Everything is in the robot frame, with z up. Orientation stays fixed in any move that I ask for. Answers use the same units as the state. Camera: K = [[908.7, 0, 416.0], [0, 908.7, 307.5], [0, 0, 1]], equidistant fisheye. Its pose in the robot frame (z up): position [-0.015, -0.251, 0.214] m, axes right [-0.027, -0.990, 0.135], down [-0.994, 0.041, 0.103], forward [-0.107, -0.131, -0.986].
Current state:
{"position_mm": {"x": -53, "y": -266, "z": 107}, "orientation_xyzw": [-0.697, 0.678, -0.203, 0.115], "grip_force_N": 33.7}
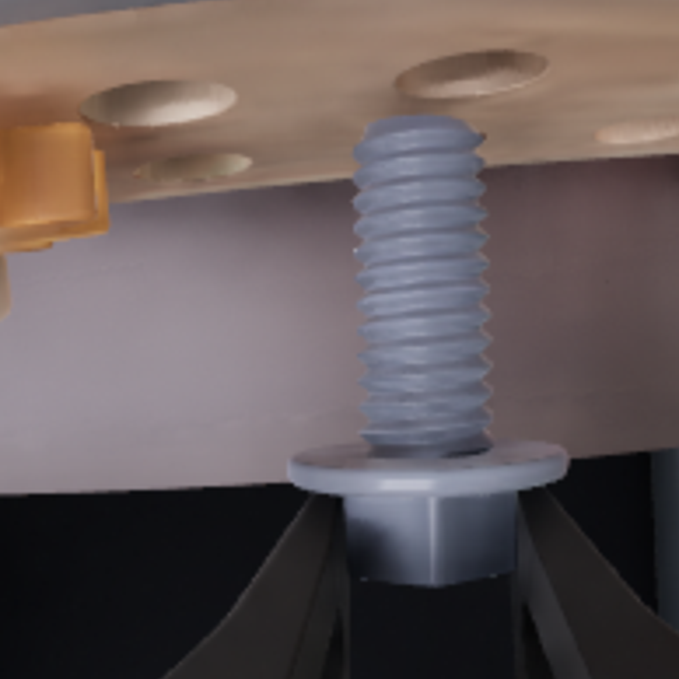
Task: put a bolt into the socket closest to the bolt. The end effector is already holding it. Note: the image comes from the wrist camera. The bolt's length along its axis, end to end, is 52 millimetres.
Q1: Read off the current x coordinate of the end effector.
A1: -53 mm

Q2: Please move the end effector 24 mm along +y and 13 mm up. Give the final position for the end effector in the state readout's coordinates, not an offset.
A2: {"x": -53, "y": -242, "z": 120}

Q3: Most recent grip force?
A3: 33.7 N
